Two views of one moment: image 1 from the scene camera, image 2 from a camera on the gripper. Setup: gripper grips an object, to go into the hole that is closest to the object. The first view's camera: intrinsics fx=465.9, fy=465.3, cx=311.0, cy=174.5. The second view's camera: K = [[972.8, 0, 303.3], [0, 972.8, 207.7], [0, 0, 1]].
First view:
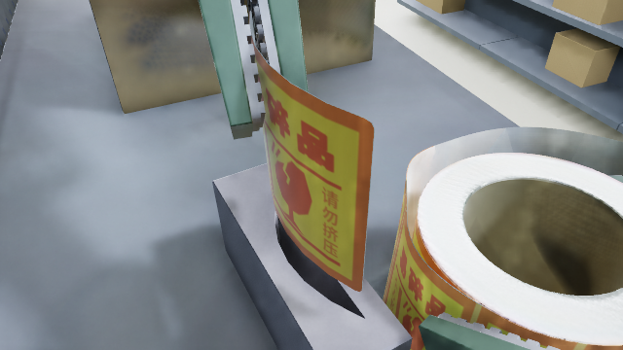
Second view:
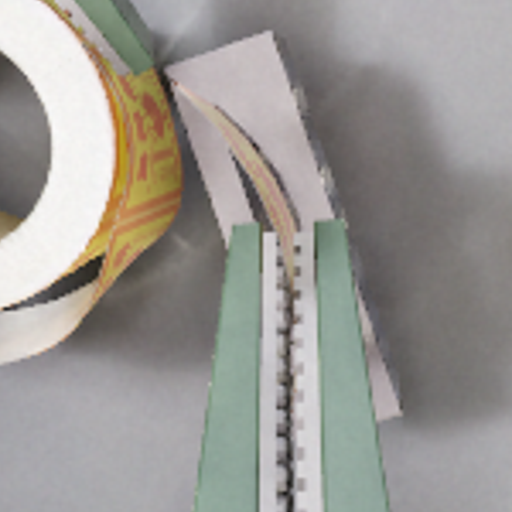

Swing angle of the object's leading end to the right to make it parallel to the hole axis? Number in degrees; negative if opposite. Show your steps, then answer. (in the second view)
Leading end at (274, 226)
50 mm back along its center line: (254, 244)
If it were straight, that would be at (244, 274)
The difference has a component of 9.8 px to the right
At about 7.0 px/mm, that's 9.8 / 7.0 = 1.4 mm
Its back end leans asin(1.4 / 50) = 2° that way, so its leading end points to the left
Final answer: +2
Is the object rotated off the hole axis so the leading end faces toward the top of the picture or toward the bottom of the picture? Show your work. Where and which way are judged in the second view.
Leading end at (274, 226)
50 mm back along its center line: (254, 244)
If it were straight, that would be at (244, 274)
The difference has a component of 30.6 px toward the top of the picture
At about 6.94 px/mm, that's 30.6 / 6.94 = 4.4 mm
Its back end leans asin(4.4 / 50) = 5° that way, so its leading end points toward the bottom of the picture
Final answer: Down
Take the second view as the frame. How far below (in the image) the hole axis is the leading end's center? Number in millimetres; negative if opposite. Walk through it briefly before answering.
Leading end at (274, 226), hole at (277, 220)
Gap along the axis ≈ 12.0 mm
Pushed straight in, it lands at (279, 217)
Its miss has a component of 2.5 px toward the top of the picture
Scale that way ≈ 4.82 px/mm
Offset = 2.5 / 4.82 = 0.5 mm
Final answer: -0.5
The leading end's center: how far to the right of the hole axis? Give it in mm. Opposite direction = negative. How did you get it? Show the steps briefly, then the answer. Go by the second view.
Leading end at (274, 226), hole at (277, 220)
Gap along the axis ≈ 12.0 mm
Pushed straight in, it lands at (279, 217)
Its miss has a component of 2.3 px to the right
Scale that way ≈ 4.85 px/mm
Offset = 2.3 / 4.85 = 0.5 mm
Final answer: +0.5
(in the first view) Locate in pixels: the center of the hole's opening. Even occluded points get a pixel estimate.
(301, 255)
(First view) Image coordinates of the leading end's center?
(298, 228)
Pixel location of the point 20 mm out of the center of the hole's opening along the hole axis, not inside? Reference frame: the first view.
(299, 205)
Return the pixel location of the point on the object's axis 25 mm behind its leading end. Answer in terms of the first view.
(293, 160)
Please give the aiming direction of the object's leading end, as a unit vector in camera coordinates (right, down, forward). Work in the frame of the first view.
[0.03, 0.72, 0.69]
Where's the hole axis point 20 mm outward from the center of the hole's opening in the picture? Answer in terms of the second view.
(268, 234)
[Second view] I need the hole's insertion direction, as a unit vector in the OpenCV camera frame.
[0.06, -0.12, 0.99]
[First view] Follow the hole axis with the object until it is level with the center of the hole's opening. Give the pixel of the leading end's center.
(300, 257)
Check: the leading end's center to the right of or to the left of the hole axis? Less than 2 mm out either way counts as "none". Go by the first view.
none
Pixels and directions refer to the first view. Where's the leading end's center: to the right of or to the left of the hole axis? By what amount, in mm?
Left, 0.4 mm
